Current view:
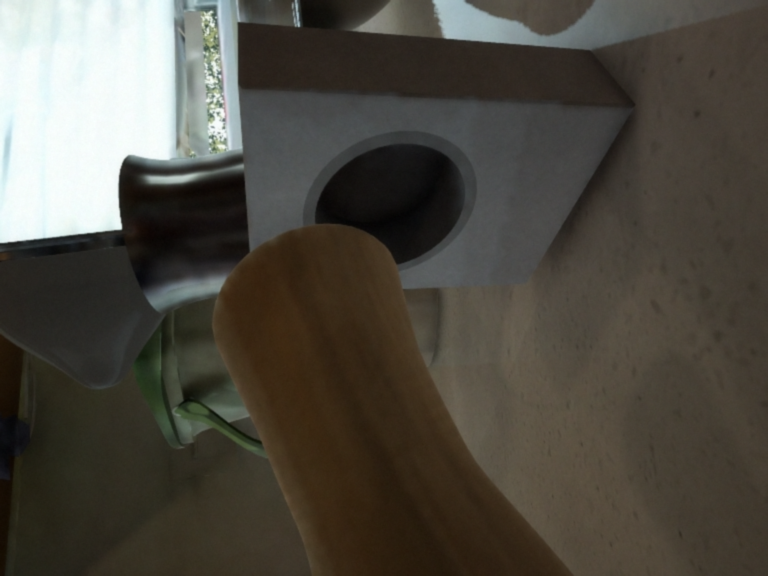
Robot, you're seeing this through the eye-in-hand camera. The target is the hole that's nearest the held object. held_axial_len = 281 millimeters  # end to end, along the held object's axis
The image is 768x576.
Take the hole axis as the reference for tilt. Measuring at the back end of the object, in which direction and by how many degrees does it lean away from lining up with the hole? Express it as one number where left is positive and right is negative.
-13.7°
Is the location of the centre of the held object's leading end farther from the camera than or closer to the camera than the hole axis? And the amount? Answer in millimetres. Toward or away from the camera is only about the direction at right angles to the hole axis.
Closer, 11 mm
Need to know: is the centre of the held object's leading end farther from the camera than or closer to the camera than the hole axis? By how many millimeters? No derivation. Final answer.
Closer, 11 mm
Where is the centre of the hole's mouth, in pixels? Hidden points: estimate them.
[390, 213]
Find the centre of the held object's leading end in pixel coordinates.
[302, 291]
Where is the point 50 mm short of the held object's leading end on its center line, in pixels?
[395, 507]
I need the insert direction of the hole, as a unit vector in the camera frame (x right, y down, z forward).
[-0.18, -0.79, 0.59]
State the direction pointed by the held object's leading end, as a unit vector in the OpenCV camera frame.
[-0.40, -0.72, 0.56]
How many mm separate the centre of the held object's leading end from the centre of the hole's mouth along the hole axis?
29 mm
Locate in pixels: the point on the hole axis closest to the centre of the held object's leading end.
[412, 297]
